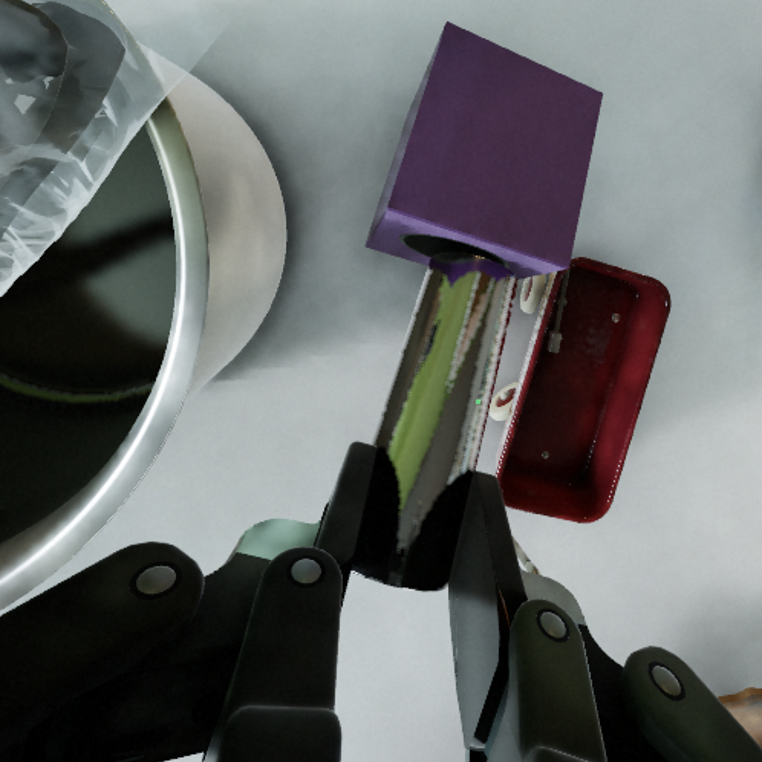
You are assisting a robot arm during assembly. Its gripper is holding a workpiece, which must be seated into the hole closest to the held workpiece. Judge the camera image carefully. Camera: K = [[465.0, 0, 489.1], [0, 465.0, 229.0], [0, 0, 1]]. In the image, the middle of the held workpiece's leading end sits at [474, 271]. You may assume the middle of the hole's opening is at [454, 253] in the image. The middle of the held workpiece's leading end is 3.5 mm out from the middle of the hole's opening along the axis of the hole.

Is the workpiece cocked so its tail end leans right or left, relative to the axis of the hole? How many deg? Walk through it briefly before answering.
Leading end at [474, 271]
50 mm back along its center line: [426, 443]
If it were straight, that would be at [430, 442]
The difference has a component of 4.2 px left
At about 3.67 px/mm, that's 4.2 / 3.67 = 1.1 mm
Its tail end leans asin(1.1 / 50) = 1° that way, so its leading end points right
So: left, 1°

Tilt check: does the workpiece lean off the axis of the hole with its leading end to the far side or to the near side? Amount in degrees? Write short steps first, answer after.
If it were straight, the workpiece would be seen about 80° from end-on
It's seen about 70° from end-on
Its tail end leans 80 - 70 = 10° to the near side, so its leading end points to the far side
So: far side, 10°

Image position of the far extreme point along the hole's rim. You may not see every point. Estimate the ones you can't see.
[452, 263]

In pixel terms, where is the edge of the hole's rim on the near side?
[455, 241]

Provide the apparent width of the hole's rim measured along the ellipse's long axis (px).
105 px

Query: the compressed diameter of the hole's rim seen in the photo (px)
22 px

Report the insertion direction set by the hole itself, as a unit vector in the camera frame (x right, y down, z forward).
[0.23, -0.93, 0.28]

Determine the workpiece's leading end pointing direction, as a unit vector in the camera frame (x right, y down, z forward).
[0.24, -0.87, 0.43]

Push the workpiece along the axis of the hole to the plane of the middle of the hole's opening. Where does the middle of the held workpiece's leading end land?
[476, 261]

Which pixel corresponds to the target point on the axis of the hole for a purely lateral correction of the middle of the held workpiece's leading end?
[451, 264]
